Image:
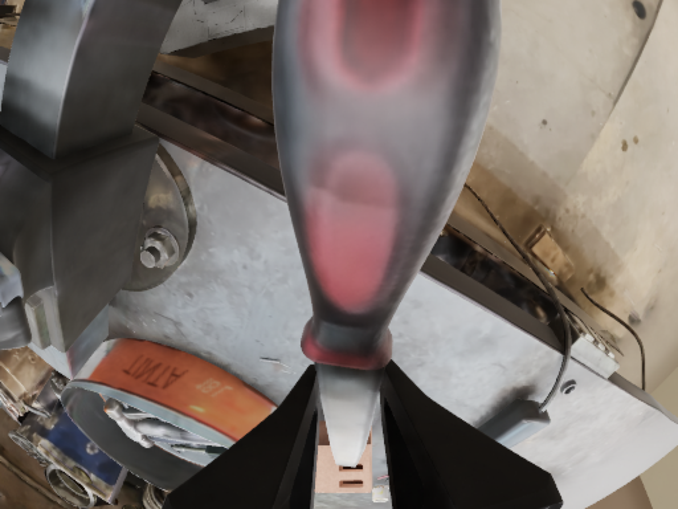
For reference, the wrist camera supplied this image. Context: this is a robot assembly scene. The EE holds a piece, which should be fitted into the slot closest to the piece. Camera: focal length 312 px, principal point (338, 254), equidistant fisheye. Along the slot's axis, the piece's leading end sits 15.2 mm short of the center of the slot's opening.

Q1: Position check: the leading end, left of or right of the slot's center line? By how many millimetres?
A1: Left, 2.6 mm
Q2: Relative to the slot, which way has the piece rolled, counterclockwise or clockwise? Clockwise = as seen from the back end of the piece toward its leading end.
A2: Clockwise
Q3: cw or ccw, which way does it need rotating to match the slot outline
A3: ccw
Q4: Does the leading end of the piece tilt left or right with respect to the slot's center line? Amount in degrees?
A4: Left, 7°
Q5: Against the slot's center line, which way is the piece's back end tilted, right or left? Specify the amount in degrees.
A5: Right, 7°
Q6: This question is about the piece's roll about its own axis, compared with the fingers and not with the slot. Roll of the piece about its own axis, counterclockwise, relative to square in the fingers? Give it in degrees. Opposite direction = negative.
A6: -8
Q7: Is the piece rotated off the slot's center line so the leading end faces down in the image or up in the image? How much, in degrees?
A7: Down, 13°
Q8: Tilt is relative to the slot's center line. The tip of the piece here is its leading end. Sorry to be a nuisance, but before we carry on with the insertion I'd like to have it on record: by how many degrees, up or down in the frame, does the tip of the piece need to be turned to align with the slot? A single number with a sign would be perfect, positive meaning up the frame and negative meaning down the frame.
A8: +13°
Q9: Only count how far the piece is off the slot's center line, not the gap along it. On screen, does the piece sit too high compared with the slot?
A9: Yes
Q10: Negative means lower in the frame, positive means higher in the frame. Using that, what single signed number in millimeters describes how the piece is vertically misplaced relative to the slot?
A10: +4.6 mm
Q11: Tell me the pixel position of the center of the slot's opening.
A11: (350, 467)
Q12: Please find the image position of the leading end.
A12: (346, 464)
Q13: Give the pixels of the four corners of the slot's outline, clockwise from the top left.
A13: (339, 464), (362, 464), (363, 471), (339, 471)
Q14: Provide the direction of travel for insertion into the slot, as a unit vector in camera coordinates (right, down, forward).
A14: [0.13, 0.57, 0.81]
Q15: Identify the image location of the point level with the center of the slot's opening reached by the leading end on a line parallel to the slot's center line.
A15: (348, 463)
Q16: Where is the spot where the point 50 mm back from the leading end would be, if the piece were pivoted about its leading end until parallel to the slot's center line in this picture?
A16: (338, 468)
